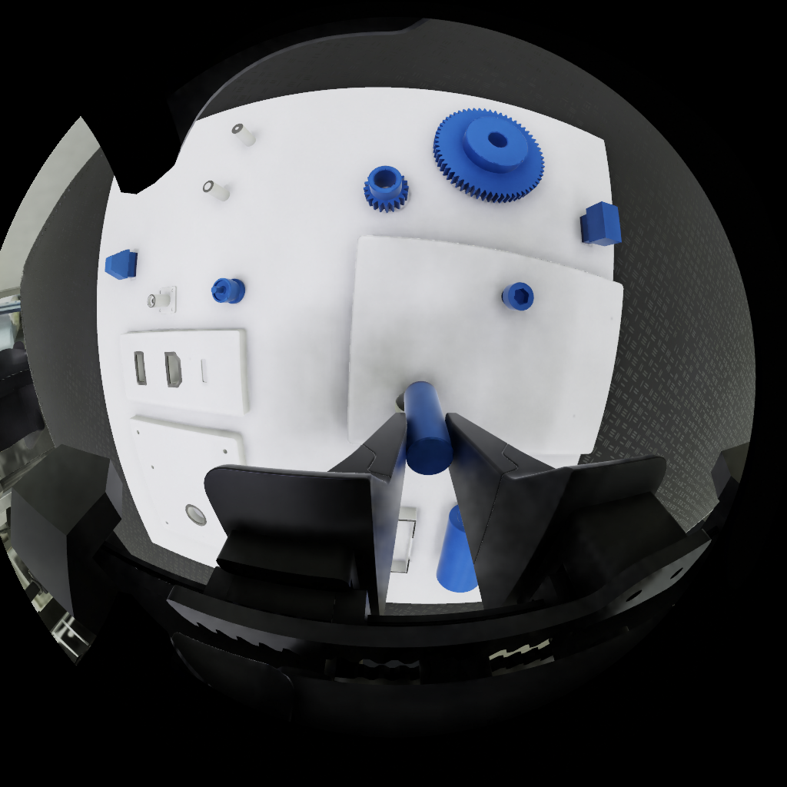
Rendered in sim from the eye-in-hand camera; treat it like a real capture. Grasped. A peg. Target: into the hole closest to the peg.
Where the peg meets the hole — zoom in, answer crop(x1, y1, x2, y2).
crop(340, 320, 500, 480)
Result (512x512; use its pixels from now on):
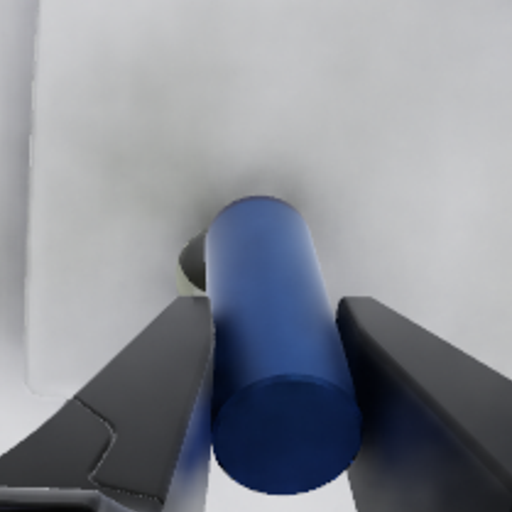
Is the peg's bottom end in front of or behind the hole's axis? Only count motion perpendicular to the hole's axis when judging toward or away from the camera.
in front
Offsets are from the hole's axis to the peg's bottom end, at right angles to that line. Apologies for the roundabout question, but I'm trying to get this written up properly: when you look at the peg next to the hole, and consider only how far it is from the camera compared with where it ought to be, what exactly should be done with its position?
Move it farther from the camera
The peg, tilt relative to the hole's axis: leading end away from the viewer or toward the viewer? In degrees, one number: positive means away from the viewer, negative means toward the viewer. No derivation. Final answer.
-8
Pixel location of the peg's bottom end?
[258, 243]
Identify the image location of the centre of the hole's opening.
[229, 275]
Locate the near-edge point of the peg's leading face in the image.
[249, 194]
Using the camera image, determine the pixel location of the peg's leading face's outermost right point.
[310, 234]
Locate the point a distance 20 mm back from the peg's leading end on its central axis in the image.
[268, 307]
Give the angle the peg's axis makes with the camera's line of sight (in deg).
25
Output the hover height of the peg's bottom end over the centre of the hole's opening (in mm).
4.2
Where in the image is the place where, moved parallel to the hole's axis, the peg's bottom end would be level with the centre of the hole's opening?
[256, 235]
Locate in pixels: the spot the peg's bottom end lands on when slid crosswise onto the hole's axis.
[230, 284]
